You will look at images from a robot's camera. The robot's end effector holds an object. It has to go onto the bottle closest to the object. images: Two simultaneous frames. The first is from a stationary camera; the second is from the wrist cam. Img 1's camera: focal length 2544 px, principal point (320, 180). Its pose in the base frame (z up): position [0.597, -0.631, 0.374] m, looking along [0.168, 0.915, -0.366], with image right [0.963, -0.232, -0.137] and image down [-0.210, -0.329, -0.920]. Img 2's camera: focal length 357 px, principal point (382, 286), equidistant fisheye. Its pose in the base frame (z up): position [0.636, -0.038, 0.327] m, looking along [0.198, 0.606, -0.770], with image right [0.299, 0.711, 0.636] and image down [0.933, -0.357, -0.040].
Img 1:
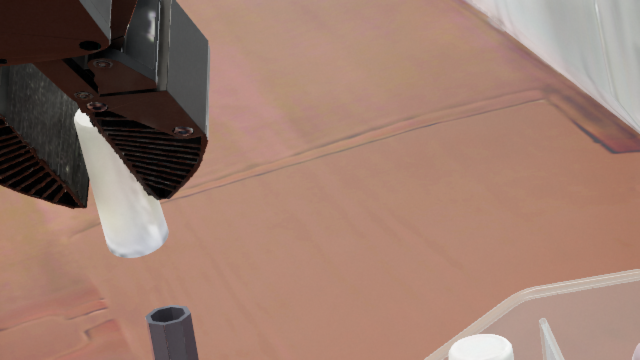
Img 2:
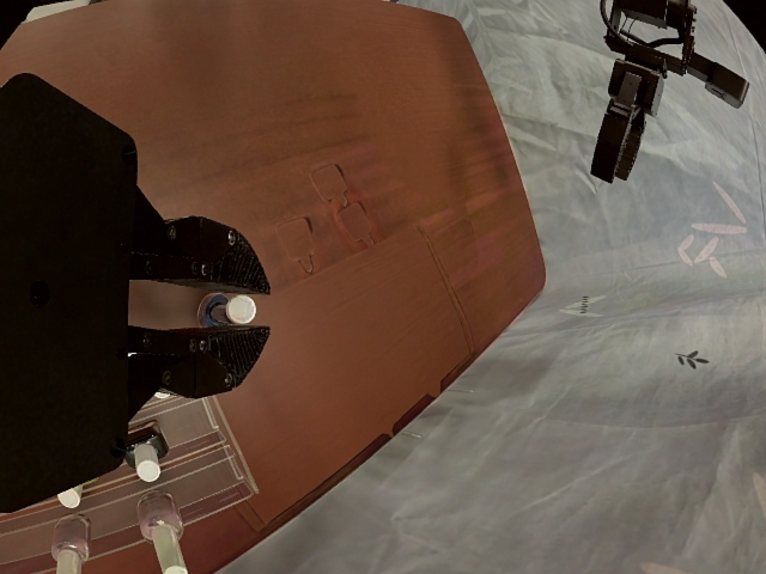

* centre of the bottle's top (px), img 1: (167, 314)
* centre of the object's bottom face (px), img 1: (137, 237)
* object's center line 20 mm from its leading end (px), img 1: (121, 181)
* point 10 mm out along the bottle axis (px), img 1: (162, 282)
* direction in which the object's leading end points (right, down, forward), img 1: [0.19, 0.79, 0.58]
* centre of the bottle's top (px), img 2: (232, 314)
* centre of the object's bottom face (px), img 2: (239, 309)
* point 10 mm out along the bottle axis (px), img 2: (236, 315)
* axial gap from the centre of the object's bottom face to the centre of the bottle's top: 0.0249 m
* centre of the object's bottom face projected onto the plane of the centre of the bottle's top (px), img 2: (229, 309)
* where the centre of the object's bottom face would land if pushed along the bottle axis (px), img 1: (152, 319)
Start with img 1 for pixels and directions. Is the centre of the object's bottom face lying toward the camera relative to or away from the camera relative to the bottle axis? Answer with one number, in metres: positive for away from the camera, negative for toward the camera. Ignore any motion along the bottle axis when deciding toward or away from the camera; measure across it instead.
-0.0011
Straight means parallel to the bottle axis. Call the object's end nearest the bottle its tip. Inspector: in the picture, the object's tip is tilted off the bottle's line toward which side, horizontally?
Right
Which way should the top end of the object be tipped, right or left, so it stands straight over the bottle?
It should be tipped right.
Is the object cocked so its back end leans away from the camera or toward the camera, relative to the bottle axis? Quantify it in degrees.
14° toward
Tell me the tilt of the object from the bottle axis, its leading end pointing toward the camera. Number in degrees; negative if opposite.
-14
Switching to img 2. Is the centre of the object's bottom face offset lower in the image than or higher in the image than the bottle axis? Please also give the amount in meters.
0.0038 m higher
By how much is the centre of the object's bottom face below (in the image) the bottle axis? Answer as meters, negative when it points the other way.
-0.0038
